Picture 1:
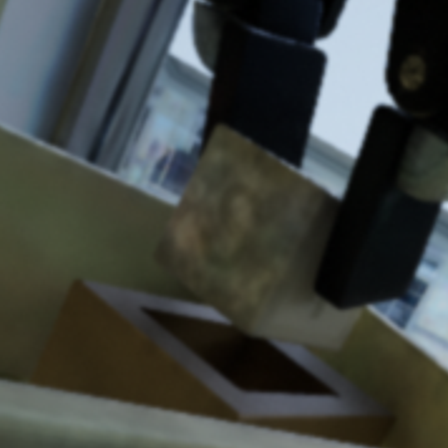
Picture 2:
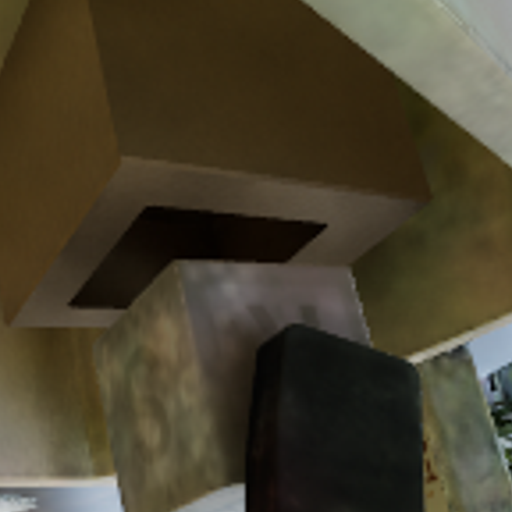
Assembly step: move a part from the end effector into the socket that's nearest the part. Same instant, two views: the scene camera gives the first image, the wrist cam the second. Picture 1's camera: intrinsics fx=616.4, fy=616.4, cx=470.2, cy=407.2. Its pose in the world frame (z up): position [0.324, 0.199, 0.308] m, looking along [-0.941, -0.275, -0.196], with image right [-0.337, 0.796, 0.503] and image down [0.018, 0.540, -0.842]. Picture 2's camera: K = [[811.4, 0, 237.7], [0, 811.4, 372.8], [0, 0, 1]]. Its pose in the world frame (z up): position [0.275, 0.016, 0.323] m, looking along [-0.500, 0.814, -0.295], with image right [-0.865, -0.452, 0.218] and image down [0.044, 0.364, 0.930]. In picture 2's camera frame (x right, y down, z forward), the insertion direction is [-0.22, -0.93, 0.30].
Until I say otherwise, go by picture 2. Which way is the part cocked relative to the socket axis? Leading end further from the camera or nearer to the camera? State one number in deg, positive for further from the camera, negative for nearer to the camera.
-2
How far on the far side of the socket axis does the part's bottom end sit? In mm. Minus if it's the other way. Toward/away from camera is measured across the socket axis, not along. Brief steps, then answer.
Picture 2: leading end at [216, 305], socket at [194, 266]
Picture 1: leading end at [250, 309], socket at [246, 354]
Let g be the gap along the axis, d the offset away from picture 2's camera, and s the offset to the right in picture 2
s ≈ 2.0 mm
In picture 2 it looks 6.3 mm out along the axis: 0.91 g + 0.42 d = 6.3
In picture 1 it looks -3.5 mm across the axis (right is positive): 0.99 d + 0.1 s = -3.5
Solving: g = 8.6 mm, d = -3.7 mm
Answer: -3.7
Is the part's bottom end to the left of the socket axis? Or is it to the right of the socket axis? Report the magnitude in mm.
right, 2.0 mm
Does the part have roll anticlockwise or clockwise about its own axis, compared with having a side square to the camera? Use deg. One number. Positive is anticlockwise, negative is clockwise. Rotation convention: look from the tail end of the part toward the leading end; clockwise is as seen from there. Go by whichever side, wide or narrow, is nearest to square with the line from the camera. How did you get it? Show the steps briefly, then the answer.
Across its leading end, its midline runs from [126, 304] to [295, 305]
Square to the camera, that would run from [120, 327] to [312, 282]
So it's rolled about 34° clockwise
Answer: -34
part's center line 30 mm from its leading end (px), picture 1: [317, 183]
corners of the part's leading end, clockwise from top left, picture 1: [148, 258], [253, 288], [339, 354], [246, 337]
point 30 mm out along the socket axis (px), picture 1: [310, 229]
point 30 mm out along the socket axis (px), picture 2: [235, 447]
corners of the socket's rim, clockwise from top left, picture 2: [146, 204], [331, 223], [229, 311], [65, 307]
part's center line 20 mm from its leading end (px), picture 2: [245, 431]
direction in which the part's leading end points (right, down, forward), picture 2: [-0.22, -0.94, 0.27]
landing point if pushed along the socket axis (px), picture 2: [204, 254]
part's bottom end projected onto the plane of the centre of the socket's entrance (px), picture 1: [232, 344]
